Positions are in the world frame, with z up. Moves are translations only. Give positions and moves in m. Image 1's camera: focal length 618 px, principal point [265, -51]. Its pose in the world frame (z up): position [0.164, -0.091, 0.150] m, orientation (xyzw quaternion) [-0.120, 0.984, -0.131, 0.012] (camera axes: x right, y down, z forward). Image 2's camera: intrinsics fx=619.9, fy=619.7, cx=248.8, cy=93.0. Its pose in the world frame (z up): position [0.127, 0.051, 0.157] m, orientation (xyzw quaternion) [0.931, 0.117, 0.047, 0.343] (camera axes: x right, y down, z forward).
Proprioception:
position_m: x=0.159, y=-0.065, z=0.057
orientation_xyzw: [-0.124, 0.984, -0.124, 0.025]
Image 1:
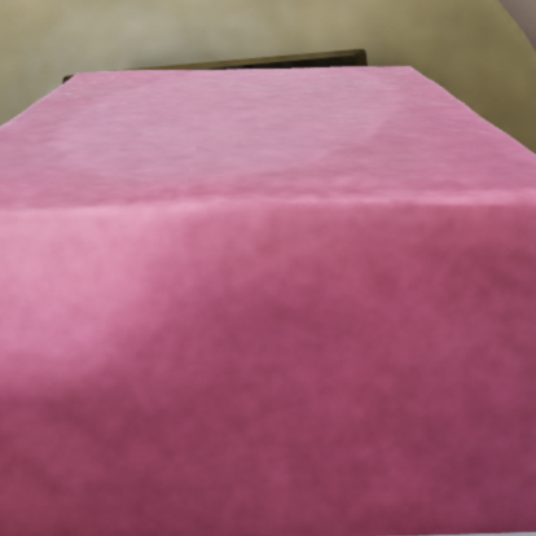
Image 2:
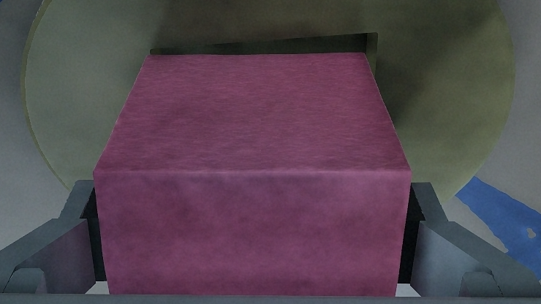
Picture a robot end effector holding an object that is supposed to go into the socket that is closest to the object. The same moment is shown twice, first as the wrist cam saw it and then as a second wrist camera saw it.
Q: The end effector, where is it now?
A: x=0.159, y=-0.065, z=0.057

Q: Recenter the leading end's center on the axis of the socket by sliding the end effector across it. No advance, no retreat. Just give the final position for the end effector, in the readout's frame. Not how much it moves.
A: x=0.163, y=-0.064, z=0.057
